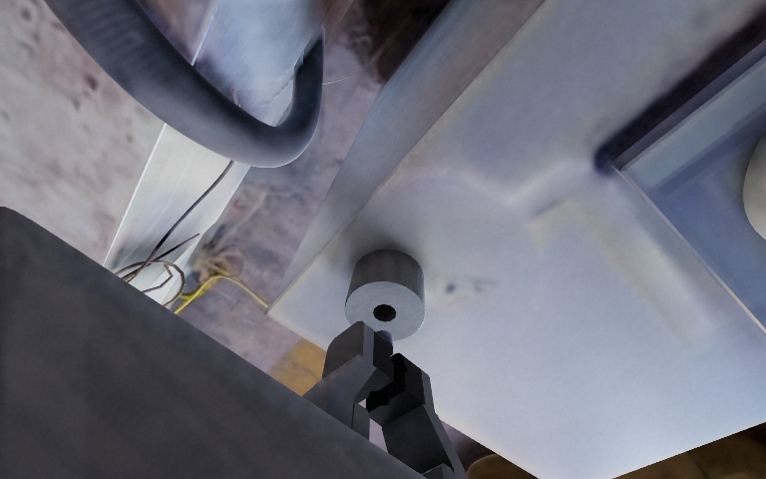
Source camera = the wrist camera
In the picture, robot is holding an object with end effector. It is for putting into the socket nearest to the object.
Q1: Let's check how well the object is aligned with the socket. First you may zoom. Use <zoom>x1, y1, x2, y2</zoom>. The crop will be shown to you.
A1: <zoom>330, 280, 430, 380</zoom>
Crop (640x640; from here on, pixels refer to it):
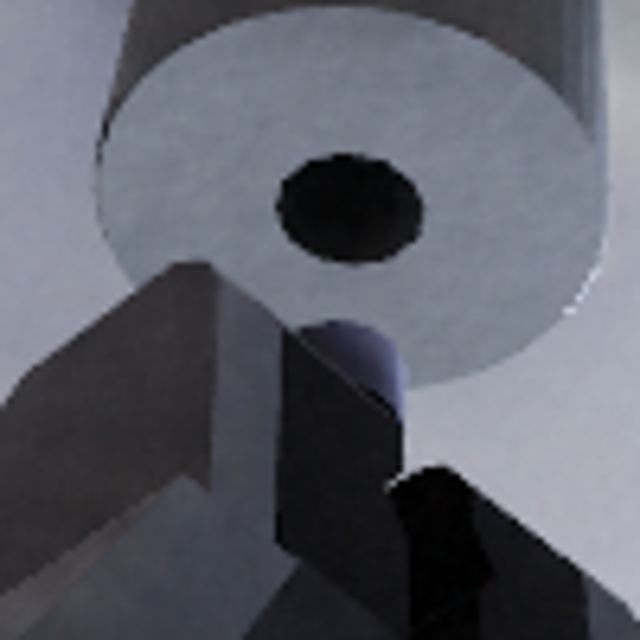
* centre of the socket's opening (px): [350, 210]
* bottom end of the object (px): [338, 369]
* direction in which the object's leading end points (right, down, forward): [0.04, -0.50, 0.87]
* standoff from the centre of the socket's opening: 15.4 mm
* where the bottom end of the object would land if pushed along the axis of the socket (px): [355, 191]
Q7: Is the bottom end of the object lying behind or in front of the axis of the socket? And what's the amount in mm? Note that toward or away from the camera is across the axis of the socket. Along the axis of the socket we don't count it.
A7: 1.7 mm in front
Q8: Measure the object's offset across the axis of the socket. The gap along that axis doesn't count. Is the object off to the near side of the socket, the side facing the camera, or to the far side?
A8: near
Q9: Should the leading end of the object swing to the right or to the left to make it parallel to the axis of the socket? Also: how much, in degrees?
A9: 2° right
